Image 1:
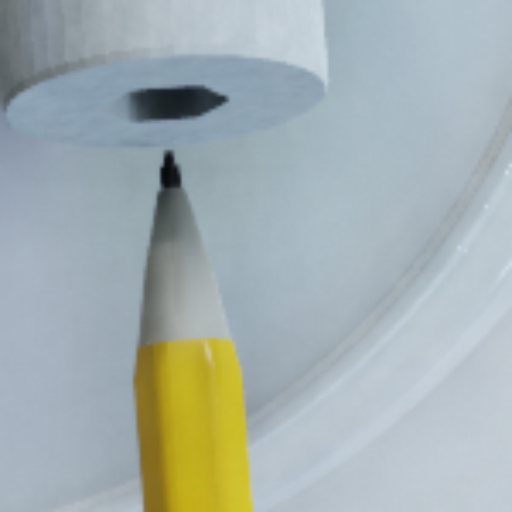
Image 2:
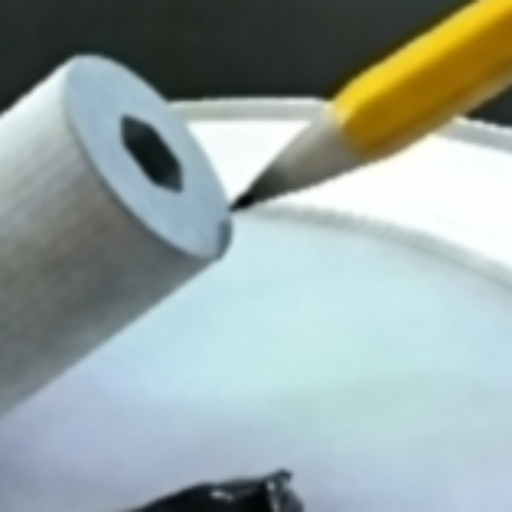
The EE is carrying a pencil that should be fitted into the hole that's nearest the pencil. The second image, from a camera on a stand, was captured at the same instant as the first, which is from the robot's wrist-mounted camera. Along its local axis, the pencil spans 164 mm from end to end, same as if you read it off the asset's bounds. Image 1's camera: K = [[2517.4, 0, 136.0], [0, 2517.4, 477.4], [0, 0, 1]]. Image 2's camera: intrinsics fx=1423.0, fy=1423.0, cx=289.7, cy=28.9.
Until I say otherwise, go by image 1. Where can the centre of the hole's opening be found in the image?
(165, 104)
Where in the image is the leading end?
(168, 152)
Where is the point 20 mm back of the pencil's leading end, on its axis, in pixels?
(191, 438)
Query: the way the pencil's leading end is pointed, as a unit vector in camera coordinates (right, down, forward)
[-0.08, -1.00, 0.04]
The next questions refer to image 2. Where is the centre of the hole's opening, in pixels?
(152, 153)
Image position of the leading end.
(230, 209)
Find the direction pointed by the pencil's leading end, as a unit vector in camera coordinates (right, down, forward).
[-0.81, 0.54, 0.23]
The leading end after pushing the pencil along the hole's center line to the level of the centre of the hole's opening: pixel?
(224, 214)
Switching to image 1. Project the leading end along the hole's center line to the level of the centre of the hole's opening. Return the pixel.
(167, 142)
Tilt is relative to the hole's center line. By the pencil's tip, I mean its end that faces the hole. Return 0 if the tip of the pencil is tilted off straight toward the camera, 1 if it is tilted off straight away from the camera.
0
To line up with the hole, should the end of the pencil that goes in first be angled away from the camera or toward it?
away
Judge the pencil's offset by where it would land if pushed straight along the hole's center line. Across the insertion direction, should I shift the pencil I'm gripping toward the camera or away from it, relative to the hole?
I should shift it toward the camera.
